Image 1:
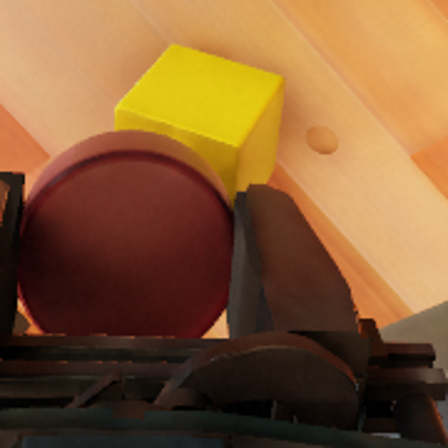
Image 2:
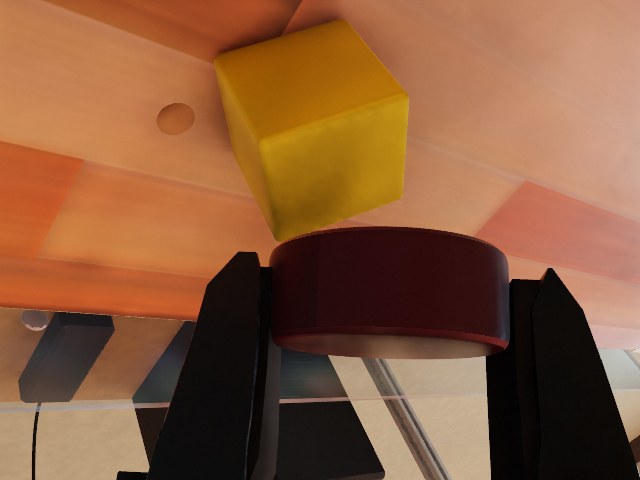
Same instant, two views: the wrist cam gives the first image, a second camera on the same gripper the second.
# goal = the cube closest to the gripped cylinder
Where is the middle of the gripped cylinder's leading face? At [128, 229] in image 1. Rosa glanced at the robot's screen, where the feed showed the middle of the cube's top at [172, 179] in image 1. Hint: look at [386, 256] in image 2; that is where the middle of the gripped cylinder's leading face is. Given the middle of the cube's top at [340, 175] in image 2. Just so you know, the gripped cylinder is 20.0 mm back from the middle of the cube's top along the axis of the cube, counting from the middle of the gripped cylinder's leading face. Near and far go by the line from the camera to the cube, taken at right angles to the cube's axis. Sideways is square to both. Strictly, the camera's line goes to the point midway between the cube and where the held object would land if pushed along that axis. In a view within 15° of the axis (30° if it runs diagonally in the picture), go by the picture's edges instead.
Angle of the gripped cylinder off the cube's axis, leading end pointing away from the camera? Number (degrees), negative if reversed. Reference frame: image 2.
-16

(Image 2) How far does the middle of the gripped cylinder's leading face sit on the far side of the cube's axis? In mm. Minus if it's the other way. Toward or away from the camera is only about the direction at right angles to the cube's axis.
2

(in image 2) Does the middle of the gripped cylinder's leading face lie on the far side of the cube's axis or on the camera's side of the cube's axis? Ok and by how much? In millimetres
2 mm to the far side

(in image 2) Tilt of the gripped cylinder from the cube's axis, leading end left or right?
right

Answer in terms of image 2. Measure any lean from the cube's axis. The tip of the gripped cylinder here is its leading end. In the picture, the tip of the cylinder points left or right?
right
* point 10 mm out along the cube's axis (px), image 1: [151, 207]
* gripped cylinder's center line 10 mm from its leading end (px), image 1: [128, 248]
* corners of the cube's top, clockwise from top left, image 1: [113, 106], [239, 148], [228, 249], [111, 206]
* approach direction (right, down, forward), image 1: [0.37, -0.45, 0.81]
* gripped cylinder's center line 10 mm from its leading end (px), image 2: [385, 311]
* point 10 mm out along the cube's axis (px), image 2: [362, 209]
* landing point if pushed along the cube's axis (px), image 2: [341, 184]
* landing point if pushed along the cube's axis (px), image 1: [172, 169]

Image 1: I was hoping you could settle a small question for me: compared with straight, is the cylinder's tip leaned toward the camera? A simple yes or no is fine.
No
